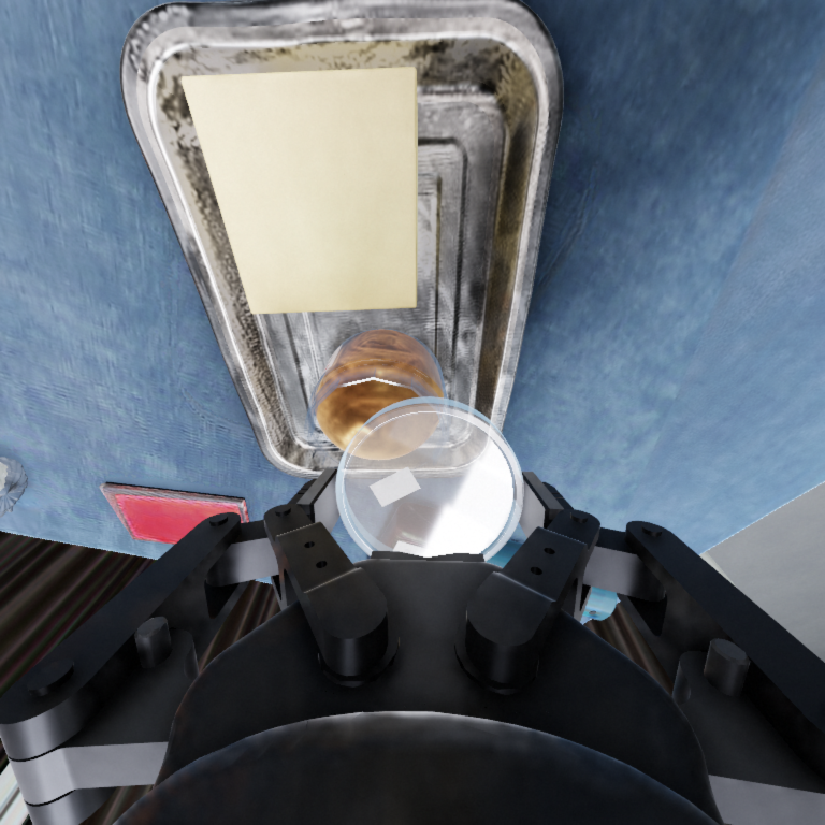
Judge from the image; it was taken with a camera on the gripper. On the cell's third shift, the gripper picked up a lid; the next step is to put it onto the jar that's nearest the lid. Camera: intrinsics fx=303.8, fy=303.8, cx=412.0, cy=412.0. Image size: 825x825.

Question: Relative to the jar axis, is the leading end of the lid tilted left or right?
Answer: right

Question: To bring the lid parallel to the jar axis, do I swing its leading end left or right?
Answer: left

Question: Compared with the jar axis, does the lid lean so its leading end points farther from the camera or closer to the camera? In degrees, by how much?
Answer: farther, 21°

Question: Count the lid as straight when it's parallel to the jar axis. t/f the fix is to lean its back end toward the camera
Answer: false

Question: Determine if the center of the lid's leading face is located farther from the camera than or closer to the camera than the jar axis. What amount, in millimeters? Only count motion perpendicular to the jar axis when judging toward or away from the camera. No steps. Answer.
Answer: farther, 3.3 mm

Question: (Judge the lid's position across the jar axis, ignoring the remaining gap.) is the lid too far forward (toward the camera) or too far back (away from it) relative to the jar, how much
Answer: too far back, 3.3 mm

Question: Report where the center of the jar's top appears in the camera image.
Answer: [377, 440]

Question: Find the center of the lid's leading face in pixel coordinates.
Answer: [428, 481]

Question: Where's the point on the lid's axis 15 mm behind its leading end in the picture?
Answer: [427, 496]

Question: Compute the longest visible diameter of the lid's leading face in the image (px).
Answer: 173 px

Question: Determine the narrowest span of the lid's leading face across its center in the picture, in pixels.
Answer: 159 px

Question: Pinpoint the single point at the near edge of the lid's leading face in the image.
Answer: [436, 397]

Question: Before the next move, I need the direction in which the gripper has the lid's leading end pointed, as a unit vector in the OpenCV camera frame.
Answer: [0.06, -0.21, 0.97]

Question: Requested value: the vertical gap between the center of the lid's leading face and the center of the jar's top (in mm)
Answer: 26.7 mm

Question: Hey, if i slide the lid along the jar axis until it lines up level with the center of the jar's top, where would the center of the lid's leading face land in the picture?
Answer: [426, 446]

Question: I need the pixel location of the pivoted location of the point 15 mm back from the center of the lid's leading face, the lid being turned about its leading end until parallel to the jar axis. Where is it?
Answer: [430, 506]

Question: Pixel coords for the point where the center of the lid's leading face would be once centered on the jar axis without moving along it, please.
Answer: [372, 475]
